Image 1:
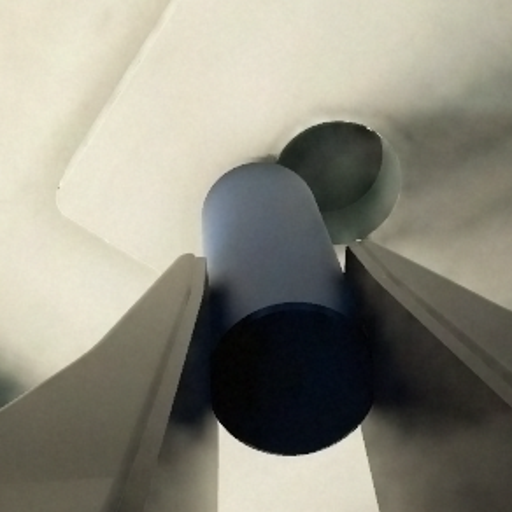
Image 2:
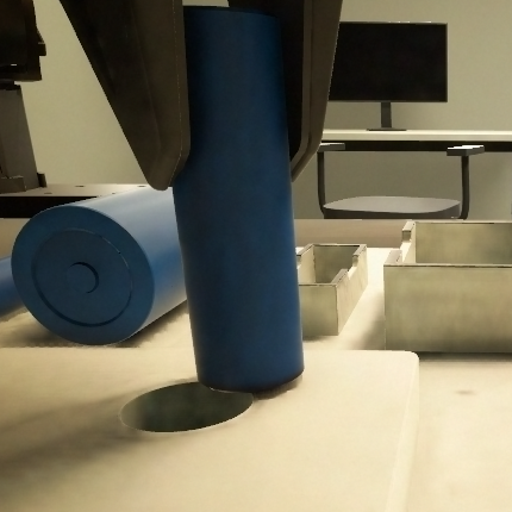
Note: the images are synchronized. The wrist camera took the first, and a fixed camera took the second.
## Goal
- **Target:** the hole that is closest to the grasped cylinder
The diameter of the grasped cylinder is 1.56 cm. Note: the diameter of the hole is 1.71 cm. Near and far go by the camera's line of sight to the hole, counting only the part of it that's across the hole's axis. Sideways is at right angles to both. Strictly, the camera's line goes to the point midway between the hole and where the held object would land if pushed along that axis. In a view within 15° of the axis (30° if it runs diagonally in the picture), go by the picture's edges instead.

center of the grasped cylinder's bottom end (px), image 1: (259, 217)
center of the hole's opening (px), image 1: (335, 184)
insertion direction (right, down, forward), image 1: [-0.03, -0.38, 0.92]
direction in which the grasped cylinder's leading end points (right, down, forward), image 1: [-0.04, -0.36, 0.93]
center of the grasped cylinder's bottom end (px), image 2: (252, 373)
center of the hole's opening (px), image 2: (188, 403)
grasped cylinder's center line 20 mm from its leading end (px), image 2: (238, 242)
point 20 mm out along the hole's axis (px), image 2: (169, 262)
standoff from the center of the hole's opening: 1 mm
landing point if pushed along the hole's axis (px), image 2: (252, 380)
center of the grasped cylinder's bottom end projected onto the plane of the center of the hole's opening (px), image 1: (258, 214)

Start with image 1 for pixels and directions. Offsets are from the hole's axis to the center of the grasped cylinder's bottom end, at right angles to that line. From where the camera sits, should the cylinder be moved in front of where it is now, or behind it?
in front

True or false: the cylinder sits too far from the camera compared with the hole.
True

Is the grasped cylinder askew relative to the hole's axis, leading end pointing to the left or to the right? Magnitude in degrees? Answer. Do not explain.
left, 1°

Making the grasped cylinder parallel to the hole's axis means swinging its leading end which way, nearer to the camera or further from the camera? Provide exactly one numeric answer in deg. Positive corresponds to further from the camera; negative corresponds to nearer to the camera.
-1
